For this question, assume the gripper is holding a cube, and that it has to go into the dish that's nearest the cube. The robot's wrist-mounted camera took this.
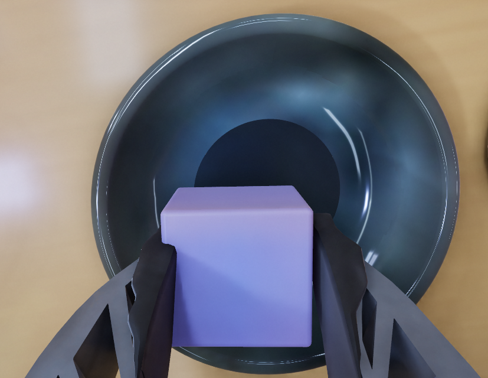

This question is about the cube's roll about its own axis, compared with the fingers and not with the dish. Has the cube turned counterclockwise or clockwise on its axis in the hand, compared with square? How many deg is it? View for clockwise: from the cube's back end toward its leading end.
0 degrees

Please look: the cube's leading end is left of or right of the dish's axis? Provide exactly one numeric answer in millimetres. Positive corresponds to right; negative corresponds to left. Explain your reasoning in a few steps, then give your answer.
Leading end at (236, 241), dish at (274, 210)
Gap along the axis ≈ 0.8 mm
Pushed straight in, it lands at (236, 239)
Its miss has a component of 44.6 px left
Scale that way ≈ 3.91 px/mm
Offset = 44.6 / 3.91 = 11.4 mm
So: -11.4

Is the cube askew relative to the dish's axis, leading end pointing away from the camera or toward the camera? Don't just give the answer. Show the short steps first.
If it were straight, the cube would be seen about 19° from end-on
It's seen about 16° from end-on
Its back end leans 19 - 16 = 3° toward the camera, so its leading end points away from the camera
So: Away

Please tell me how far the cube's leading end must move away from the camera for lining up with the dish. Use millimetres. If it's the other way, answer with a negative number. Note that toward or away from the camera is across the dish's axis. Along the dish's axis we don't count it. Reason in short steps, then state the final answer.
Leading end at (236, 241), dish at (274, 210)
Gap along the axis ≈ 0.8 mm
Pushed straight in, it lands at (236, 239)
Its miss has a component of 20.4 px away from the camera
Scale that way ≈ 3.74 px/mm
Offset = 20.4 / 3.74 = 5.5 mm
So: -5.5
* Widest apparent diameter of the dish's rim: 339 px
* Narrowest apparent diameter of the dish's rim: 322 px
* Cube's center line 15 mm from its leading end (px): (236, 259)
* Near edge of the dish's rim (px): (236, 38)
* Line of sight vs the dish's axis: 16 degrees
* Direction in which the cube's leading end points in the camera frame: [0.06, -0.17, 0.98]
